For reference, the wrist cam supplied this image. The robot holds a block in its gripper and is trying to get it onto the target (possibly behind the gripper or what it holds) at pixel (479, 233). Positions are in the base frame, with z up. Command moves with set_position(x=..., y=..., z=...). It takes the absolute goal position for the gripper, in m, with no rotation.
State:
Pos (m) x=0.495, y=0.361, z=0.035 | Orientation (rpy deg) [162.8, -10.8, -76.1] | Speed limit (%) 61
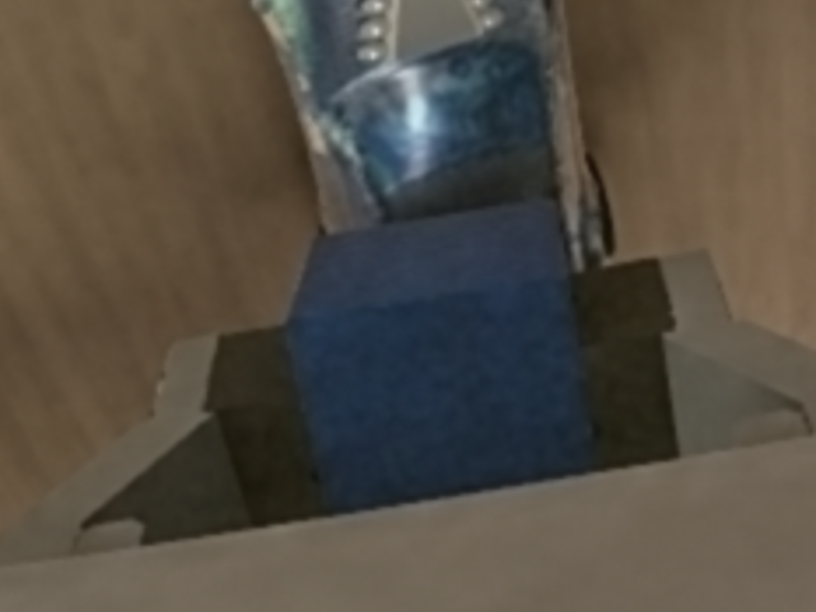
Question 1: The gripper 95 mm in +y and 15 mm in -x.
set_position(x=0.480, y=0.456, z=0.035)
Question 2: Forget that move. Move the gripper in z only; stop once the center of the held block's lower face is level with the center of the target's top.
set_position(x=0.495, y=0.361, z=0.025)
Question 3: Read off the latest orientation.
[162.8, -10.8, -76.1]
